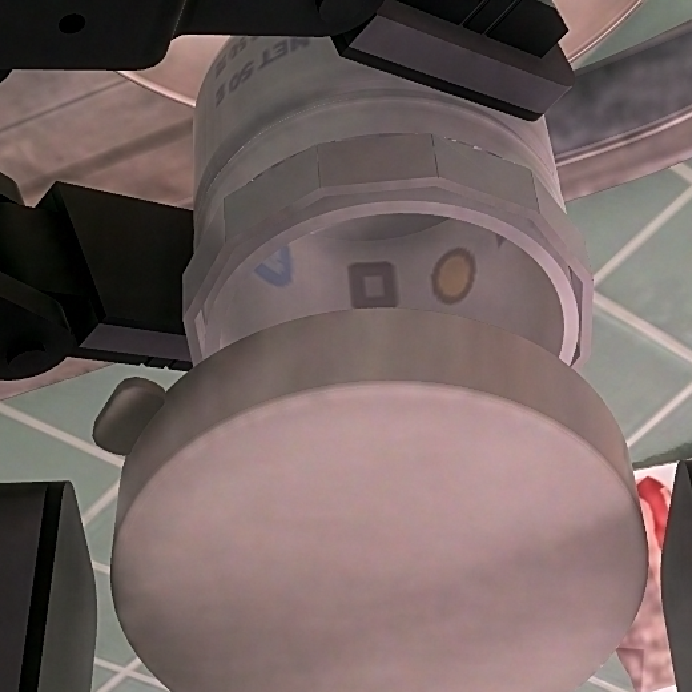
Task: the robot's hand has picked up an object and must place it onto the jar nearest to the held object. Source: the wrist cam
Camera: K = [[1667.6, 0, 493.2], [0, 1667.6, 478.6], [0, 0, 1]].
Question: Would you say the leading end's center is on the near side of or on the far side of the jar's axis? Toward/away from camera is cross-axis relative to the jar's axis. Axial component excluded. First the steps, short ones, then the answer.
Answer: Leading end at (362, 503), jar at (393, 347)
Gap along the axis ≈ 34.2 mm
Pushed straight on, it lands at (345, 279)
Its miss has a component of 72.1 px to the near side
Scale that way ≈ 6.1 px/mm
Offset = 72.1 / 6.1 = 11.8 mm
So: near side
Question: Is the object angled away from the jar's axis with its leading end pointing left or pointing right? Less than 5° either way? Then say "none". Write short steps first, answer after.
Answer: Leading end at (362, 503)
10 mm back along its center line: (365, 574)
If it were straight, that would be at (368, 581)
The difference has a component of 2.3 px left
At about 10.13 px/mm, that's 2.3 / 10.13 = 0.2 mm
Its back end leans asin(0.2 / 10) = 1° that way, so its leading end points right
So: none
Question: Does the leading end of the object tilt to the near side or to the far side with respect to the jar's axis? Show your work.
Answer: Leading end at (362, 503)
10 mm back along its center line: (365, 574)
If it were straight, that would be at (368, 581)
The difference has a component of 6.6 px to the near side
At about 6.13 px/mm, that's 6.6 / 6.13 = 1.1 mm
Its back end leans asin(1.1 / 10) = 6° that way, so its leading end points to the far side
So: far side
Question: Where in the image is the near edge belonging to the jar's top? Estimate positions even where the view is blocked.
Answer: (383, 201)
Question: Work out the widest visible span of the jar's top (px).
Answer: 376
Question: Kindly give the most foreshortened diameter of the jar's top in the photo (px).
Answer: 265
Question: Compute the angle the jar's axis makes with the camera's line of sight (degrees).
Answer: 45
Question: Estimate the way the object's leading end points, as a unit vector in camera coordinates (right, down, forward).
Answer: [-0.08, -0.68, 0.73]
